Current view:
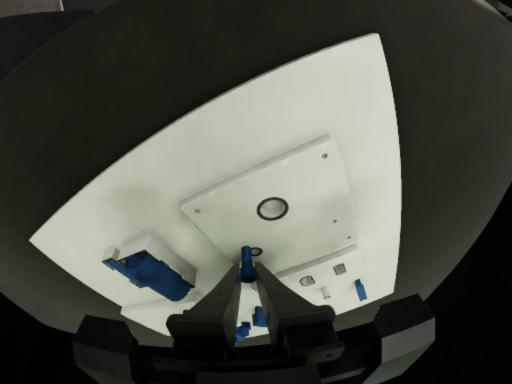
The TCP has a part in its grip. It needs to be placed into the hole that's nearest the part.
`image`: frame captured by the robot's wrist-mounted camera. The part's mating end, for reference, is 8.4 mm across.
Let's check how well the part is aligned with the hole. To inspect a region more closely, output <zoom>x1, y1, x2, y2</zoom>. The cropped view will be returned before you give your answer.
<zoom>180, 200, 280, 300</zoom>
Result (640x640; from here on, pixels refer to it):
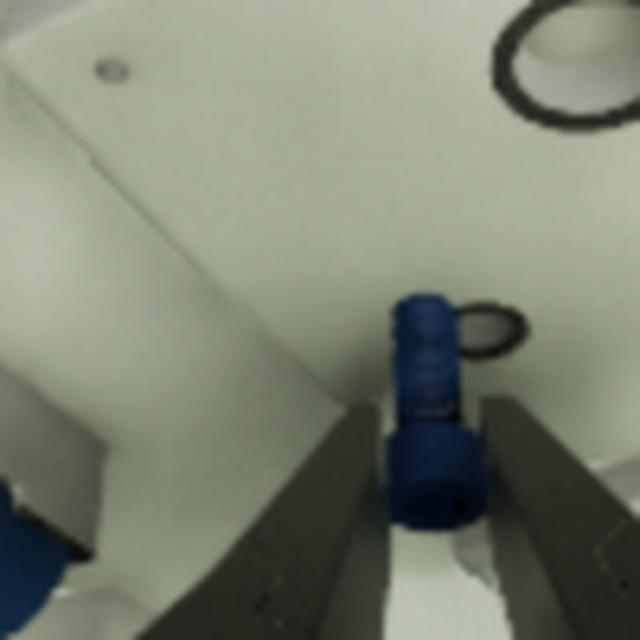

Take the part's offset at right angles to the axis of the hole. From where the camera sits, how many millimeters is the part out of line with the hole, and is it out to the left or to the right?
6.8 mm, to the left

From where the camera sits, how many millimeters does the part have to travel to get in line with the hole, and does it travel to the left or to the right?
6.8 mm, to the right

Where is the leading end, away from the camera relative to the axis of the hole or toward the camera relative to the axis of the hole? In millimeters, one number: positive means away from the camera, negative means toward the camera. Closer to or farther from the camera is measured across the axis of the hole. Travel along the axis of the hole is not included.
-6.3

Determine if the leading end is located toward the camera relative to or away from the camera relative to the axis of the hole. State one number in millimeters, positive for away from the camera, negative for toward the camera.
-6.3

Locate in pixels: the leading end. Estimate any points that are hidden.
(424, 312)

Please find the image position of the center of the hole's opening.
(479, 333)

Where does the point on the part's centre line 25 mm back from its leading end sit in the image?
(435, 480)

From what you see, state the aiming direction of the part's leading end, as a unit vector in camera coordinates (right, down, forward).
[-0.08, -0.61, 0.79]

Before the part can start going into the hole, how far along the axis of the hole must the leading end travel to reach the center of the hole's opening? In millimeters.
0.7 mm

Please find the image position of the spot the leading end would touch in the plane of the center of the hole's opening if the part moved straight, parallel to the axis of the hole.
(424, 308)

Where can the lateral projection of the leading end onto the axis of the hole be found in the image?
(480, 337)
